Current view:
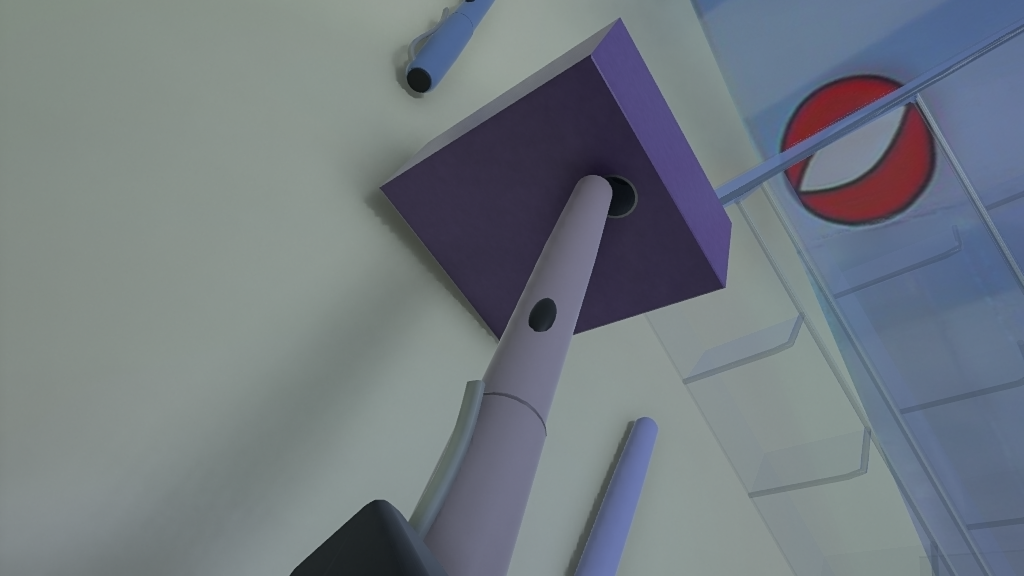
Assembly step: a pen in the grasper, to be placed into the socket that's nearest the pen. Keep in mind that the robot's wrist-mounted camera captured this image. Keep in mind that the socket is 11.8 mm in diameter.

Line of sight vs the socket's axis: 30 deg
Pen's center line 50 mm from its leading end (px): x=553, y=295
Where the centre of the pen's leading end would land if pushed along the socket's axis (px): x=597, y=184
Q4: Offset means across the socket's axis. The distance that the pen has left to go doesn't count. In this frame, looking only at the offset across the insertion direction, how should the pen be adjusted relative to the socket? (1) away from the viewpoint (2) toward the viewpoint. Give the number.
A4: 1
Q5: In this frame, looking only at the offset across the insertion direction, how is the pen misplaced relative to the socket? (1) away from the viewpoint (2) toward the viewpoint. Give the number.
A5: 2
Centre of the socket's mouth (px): x=613, y=196
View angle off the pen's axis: 26 deg
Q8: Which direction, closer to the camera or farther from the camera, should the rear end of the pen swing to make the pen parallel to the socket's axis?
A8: Farther
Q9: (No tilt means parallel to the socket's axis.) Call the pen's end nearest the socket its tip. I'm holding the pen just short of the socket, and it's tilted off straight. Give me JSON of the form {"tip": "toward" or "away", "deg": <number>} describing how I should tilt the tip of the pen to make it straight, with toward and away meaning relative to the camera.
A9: {"tip": "toward", "deg": 4}
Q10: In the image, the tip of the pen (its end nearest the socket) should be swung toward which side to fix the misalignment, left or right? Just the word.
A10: right
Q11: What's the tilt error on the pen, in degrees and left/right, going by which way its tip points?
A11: 2° left
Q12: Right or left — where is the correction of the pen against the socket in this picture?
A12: Right
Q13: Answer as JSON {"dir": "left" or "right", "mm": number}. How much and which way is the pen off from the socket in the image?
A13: {"dir": "left", "mm": 5.4}
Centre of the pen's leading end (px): x=594, y=189
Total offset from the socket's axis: 5.6 mm
